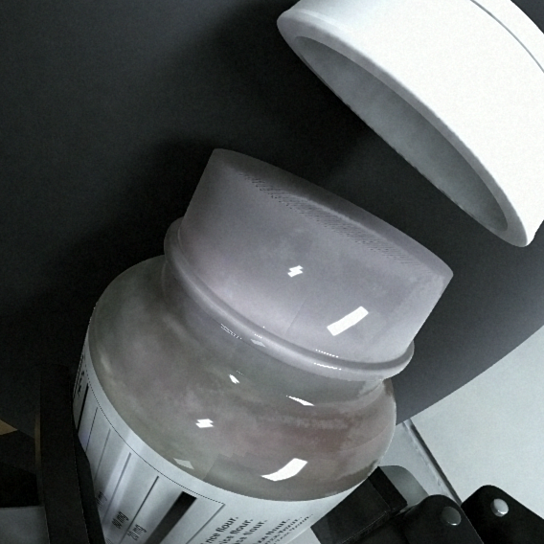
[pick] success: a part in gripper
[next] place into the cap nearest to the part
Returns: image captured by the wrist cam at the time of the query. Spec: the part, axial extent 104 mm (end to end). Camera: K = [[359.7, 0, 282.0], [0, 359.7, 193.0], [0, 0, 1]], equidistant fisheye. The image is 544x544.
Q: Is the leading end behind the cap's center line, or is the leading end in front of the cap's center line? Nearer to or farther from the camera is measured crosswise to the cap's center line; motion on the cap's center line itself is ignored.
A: behind

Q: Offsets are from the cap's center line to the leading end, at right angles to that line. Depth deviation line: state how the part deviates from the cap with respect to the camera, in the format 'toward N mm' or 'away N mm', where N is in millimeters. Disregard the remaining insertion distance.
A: away 1.6 mm

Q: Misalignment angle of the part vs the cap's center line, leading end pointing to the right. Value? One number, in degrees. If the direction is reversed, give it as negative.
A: -15

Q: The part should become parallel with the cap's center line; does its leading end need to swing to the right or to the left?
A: right

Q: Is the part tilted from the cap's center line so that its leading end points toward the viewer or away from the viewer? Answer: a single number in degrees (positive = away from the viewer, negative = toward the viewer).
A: 1

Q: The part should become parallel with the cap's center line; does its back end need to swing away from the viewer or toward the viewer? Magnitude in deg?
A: 1 deg away

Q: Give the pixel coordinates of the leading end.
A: [336, 206]

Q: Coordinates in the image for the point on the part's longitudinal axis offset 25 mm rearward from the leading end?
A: [256, 351]

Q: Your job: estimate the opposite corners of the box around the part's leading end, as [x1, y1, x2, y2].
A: [214, 148, 453, 276]

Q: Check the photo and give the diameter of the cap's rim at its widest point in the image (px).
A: 287

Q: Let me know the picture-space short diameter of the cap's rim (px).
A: 44

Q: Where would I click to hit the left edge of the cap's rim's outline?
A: [297, 48]

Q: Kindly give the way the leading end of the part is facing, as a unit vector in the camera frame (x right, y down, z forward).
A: [0.44, -0.89, -0.15]

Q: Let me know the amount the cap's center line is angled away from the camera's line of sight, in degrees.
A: 82

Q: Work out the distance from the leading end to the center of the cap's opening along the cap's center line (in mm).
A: 12.6

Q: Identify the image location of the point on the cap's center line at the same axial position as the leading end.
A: [334, 207]
